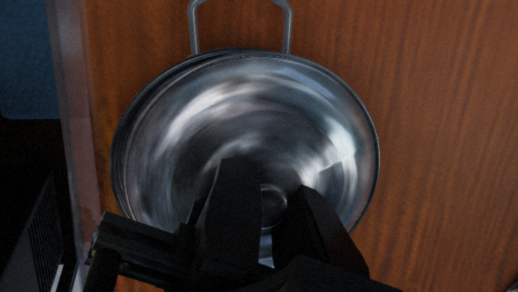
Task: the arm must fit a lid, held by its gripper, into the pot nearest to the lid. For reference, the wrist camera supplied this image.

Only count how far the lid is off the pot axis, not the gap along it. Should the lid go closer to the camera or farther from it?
Farther
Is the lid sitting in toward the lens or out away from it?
in
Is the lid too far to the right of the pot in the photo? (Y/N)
Y
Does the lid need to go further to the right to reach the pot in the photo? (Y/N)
N
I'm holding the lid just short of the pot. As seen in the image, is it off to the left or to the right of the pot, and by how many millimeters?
To the right, 5 mm
